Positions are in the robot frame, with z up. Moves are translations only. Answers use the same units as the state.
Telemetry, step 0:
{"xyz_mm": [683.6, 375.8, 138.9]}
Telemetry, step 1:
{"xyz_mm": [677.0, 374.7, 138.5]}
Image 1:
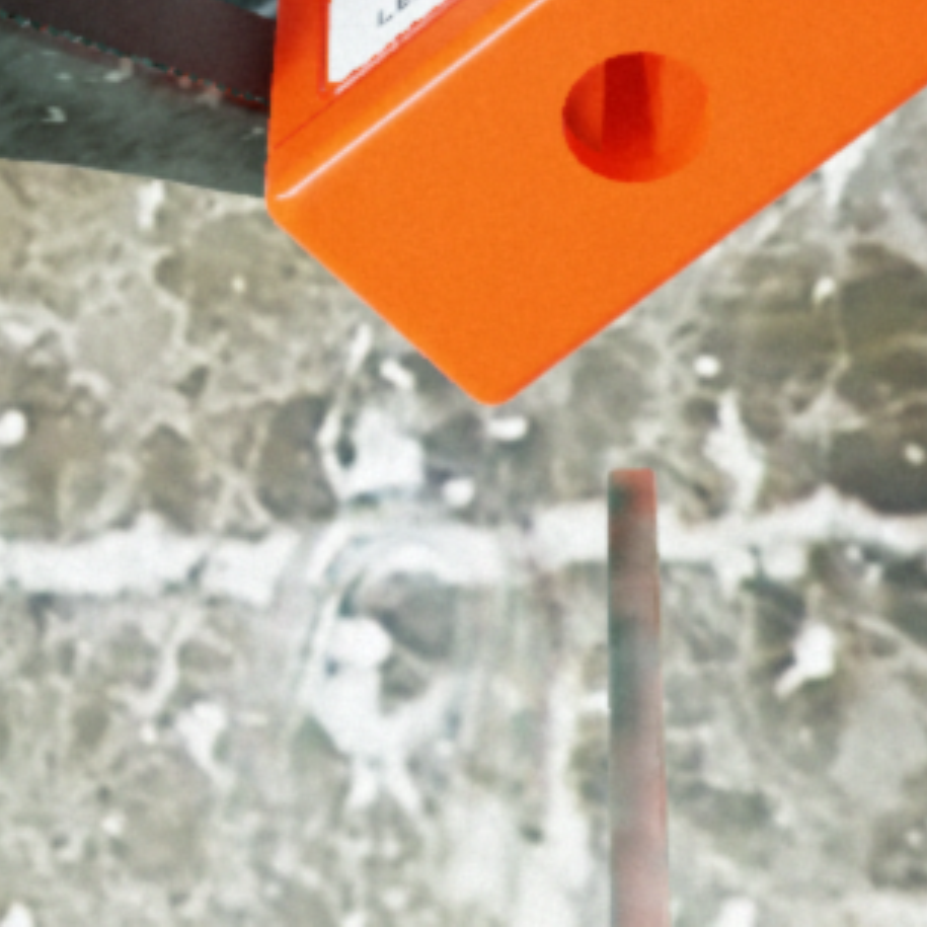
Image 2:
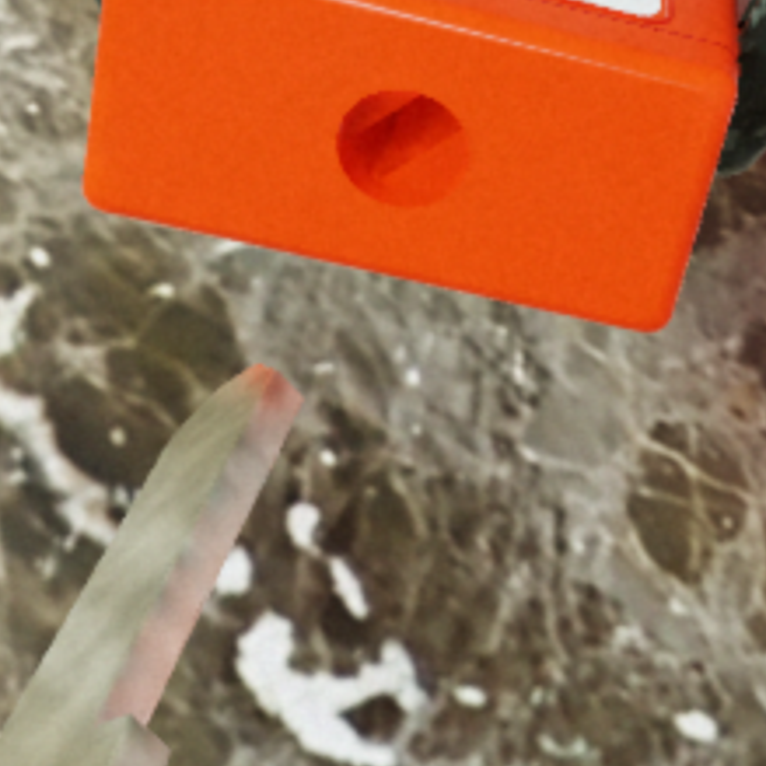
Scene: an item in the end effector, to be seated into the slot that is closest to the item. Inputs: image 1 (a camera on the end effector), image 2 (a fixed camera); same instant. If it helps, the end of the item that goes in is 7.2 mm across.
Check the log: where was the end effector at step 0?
[683.6, 375.8, 138.9]
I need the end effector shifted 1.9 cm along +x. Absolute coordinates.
[696.0, 374.7, 138.5]
